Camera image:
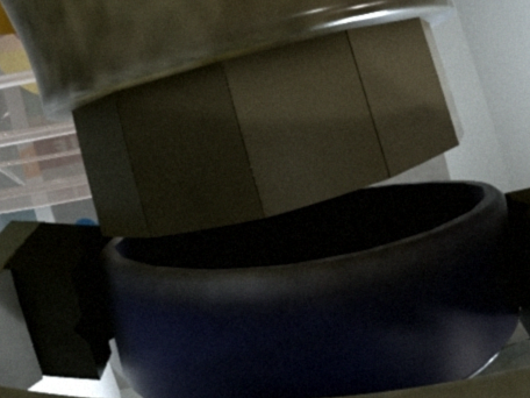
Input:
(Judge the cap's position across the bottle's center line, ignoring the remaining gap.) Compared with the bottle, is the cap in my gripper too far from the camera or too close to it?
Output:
It's too far from the camera.
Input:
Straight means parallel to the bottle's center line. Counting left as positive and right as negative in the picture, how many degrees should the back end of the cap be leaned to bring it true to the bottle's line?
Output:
-7°
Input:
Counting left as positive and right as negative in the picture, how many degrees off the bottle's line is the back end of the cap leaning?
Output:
7°
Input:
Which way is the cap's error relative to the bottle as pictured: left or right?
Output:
Right
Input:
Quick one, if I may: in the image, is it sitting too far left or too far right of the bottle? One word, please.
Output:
right
